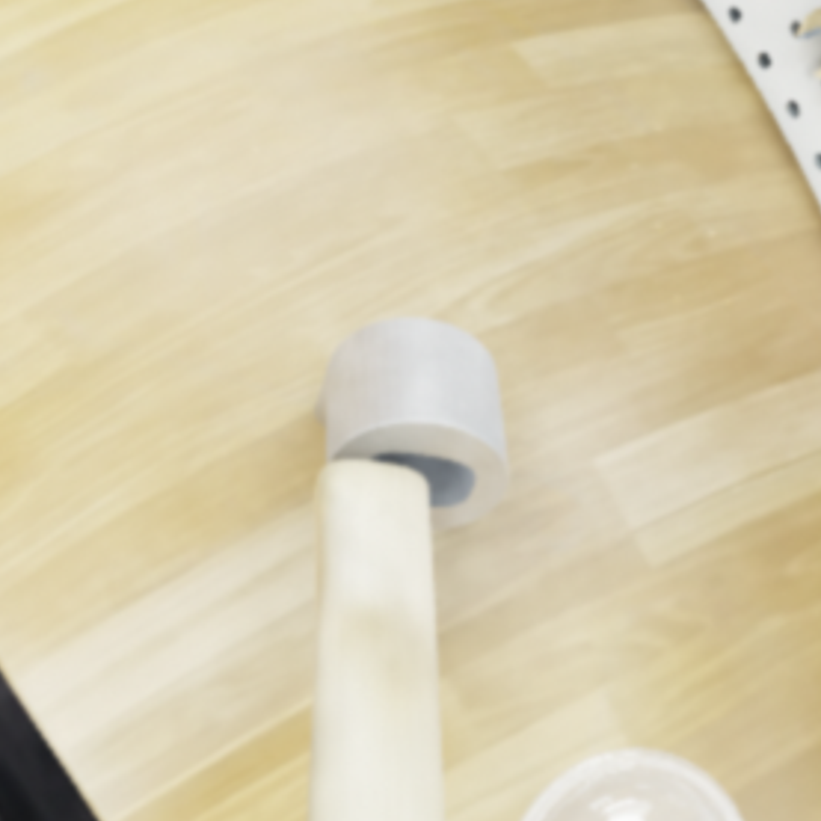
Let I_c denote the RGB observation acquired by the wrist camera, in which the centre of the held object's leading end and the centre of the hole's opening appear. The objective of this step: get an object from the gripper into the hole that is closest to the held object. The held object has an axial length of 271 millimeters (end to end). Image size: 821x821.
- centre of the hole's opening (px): (417, 480)
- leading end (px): (371, 485)
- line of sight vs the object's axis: 44.9 deg
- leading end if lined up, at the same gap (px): (418, 486)
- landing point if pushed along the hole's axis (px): (371, 479)
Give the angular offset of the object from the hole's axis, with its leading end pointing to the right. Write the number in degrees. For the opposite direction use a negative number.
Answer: -0.8
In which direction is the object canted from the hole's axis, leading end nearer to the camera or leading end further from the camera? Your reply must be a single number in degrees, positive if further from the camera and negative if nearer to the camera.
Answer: 5.3
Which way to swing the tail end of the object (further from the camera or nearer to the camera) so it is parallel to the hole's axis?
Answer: further
